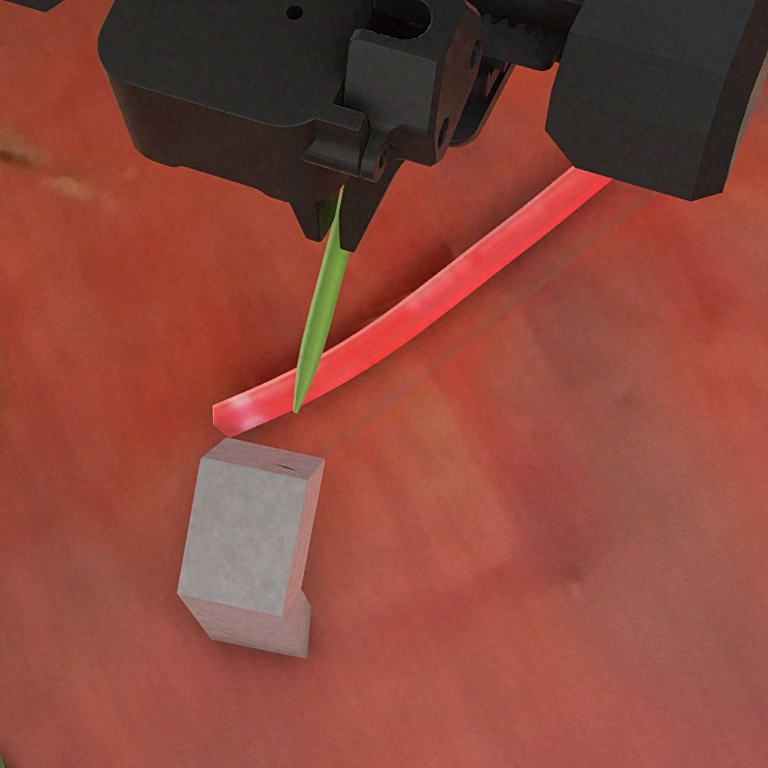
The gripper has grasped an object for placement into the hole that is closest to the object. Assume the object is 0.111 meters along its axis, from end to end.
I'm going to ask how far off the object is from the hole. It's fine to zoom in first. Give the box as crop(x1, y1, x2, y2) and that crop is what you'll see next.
crop(190, 300, 390, 500)
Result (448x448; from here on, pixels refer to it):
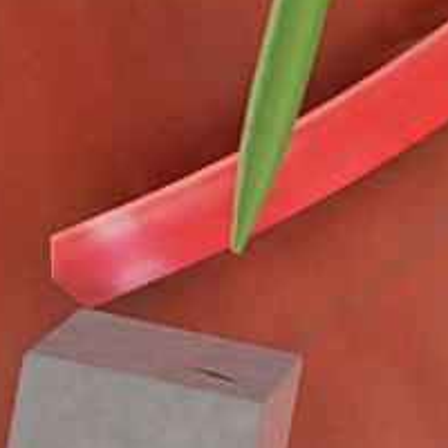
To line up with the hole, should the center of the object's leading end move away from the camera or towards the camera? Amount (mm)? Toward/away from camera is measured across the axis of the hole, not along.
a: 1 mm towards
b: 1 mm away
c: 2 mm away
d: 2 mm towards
c
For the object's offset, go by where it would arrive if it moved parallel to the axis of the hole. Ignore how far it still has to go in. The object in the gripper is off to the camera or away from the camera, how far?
To the camera, 2 mm.
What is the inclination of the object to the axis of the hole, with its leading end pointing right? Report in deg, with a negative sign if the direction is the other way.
-4
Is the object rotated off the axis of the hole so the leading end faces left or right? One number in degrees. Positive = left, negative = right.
4
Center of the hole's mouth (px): (217, 375)
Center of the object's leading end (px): (234, 253)
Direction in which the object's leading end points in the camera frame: [-0.26, 0.94, 0.23]
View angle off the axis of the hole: 77°
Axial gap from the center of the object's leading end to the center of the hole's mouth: 16 mm
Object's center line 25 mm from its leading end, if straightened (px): (272, 49)
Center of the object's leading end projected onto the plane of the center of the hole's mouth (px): (211, 379)
